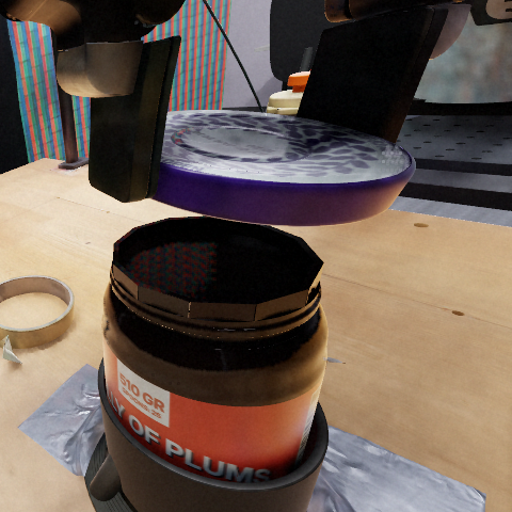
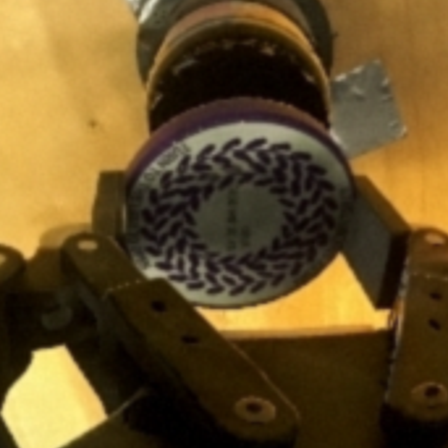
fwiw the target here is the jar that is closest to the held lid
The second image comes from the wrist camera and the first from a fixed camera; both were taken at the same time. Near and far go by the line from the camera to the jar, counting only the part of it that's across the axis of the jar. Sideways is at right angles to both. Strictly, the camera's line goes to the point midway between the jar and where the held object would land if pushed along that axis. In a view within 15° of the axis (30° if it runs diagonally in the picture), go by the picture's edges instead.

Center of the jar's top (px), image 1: (202, 251)
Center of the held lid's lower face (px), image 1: (225, 171)
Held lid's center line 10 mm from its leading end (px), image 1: (237, 137)
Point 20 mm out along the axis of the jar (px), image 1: (206, 199)
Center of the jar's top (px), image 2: (239, 139)
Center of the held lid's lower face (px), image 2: (235, 203)
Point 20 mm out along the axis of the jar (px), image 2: (240, 163)
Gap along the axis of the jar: 31 mm
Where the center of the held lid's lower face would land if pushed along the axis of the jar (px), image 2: (234, 160)
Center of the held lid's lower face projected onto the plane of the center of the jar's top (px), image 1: (217, 261)
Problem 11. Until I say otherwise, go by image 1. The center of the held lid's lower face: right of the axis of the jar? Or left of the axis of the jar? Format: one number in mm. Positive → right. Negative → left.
4
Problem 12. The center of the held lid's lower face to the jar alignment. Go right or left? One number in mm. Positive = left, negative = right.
4
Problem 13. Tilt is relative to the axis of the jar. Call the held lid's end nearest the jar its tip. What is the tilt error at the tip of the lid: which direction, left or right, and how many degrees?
Left, 12°
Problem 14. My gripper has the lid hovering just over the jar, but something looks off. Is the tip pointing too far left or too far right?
Too far left.
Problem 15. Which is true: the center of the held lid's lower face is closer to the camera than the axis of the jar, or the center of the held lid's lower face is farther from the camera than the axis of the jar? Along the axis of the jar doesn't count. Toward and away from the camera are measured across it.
Closer
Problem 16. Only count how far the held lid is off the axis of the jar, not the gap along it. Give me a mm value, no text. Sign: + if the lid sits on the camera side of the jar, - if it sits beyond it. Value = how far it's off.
6
